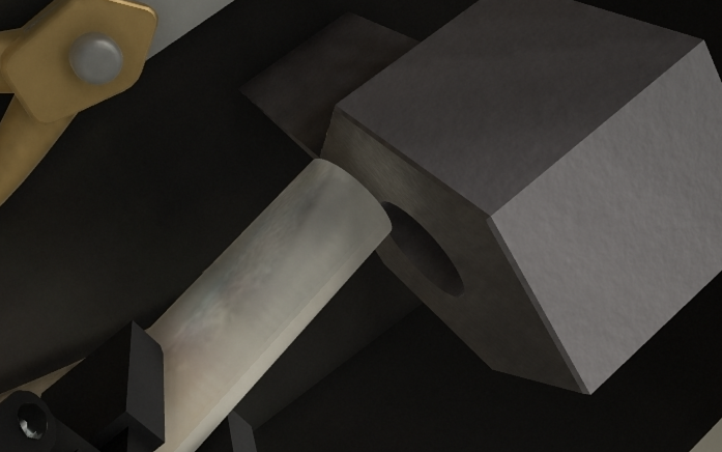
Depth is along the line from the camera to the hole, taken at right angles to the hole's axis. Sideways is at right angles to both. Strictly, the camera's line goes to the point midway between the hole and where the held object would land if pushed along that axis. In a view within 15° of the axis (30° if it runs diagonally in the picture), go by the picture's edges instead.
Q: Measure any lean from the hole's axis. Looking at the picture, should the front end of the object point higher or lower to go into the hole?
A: lower
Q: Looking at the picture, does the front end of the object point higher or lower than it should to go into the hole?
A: higher
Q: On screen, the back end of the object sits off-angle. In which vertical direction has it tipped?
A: Down
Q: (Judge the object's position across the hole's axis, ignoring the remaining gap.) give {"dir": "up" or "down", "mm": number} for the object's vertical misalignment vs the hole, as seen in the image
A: {"dir": "up", "mm": 14.5}
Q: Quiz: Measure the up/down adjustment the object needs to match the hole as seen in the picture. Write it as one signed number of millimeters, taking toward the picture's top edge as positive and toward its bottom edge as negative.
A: -14.5 mm
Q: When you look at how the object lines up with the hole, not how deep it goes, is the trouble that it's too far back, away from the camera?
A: No
